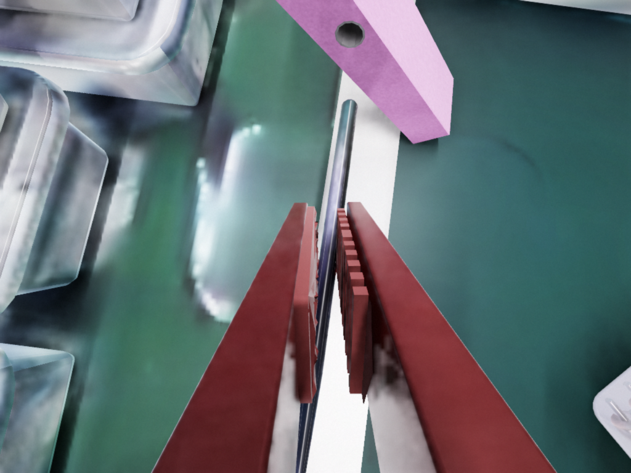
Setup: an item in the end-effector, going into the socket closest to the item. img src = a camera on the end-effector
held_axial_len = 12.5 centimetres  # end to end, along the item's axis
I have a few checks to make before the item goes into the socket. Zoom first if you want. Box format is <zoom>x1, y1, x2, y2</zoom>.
<zoom>210, 0, 450, 240</zoom>
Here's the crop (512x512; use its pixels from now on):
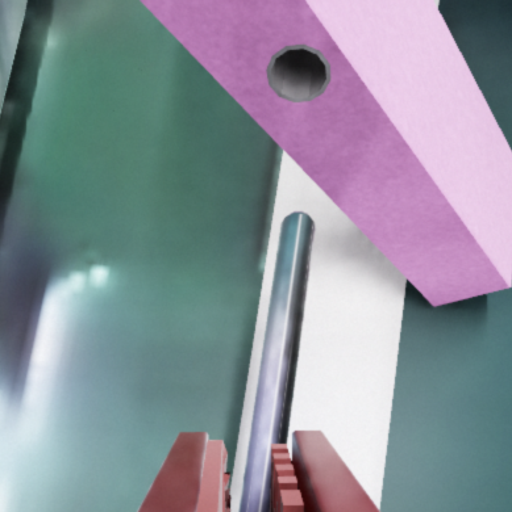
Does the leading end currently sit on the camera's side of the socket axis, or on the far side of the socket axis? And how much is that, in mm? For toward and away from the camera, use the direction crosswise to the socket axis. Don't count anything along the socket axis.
4 mm to the far side
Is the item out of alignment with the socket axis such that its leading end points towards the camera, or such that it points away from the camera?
Away
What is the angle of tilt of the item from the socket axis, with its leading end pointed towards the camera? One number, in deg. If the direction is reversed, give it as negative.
-4
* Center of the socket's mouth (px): [298, 74]
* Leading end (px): [299, 219]
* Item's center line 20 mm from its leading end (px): [284, 328]
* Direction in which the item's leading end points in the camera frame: [0.15, -0.96, 0.22]
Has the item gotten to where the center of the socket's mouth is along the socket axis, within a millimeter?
No
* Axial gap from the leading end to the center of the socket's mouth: 23 mm
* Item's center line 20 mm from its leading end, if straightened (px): [284, 333]
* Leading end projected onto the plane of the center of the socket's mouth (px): [315, 95]
